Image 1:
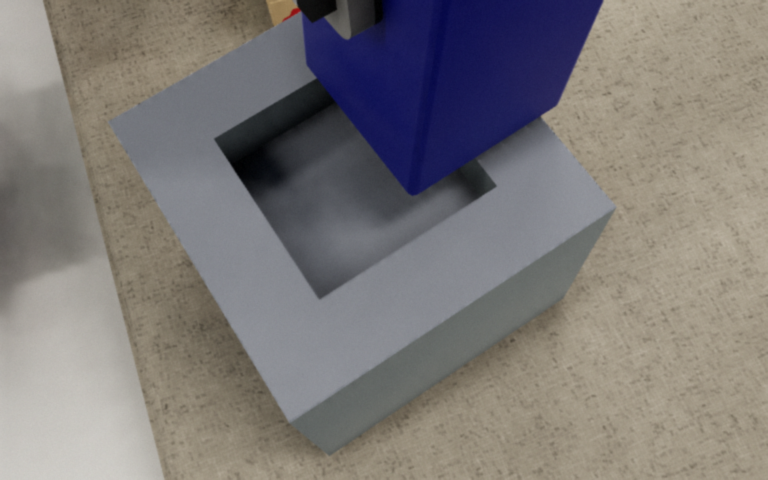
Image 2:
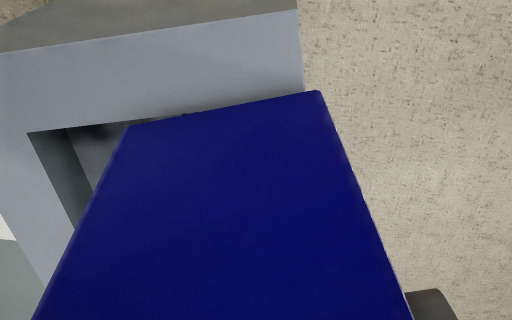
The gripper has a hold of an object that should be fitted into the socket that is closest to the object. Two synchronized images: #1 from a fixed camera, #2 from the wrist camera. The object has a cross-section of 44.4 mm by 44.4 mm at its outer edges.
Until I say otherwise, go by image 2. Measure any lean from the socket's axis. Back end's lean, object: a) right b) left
a

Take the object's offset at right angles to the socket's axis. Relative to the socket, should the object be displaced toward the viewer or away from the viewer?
Away from the viewer

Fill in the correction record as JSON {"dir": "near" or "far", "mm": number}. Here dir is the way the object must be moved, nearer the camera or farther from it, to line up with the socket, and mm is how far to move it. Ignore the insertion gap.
{"dir": "far", "mm": 16}

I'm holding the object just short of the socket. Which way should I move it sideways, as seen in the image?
Left.

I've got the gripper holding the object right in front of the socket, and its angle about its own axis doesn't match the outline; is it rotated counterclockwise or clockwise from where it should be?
It's rotated 2° counterclockwise from where it should be.
